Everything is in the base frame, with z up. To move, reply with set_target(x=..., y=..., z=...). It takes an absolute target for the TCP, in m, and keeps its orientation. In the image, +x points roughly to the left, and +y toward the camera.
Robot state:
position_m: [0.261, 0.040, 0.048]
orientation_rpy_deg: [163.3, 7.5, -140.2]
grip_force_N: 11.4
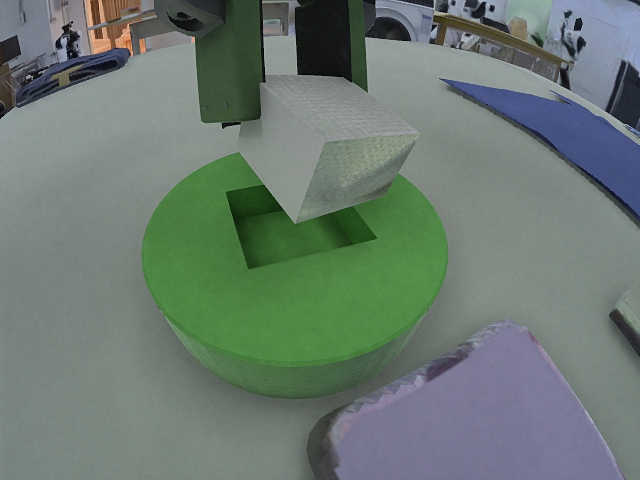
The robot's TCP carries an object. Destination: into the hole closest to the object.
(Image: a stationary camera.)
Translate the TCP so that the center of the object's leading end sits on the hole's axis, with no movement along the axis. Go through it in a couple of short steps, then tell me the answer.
Now at [0.261, 0.040, 0.048]
Move by [0.004, 0.001, 0.000]
x: 0.261 + 0.004 = 0.265
y: 0.040 + 0.001 = 0.041
z: 0.048 + 0.000 = 0.048
Final answer: set_target(x=0.265, y=0.041, z=0.048)
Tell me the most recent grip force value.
11.4 N
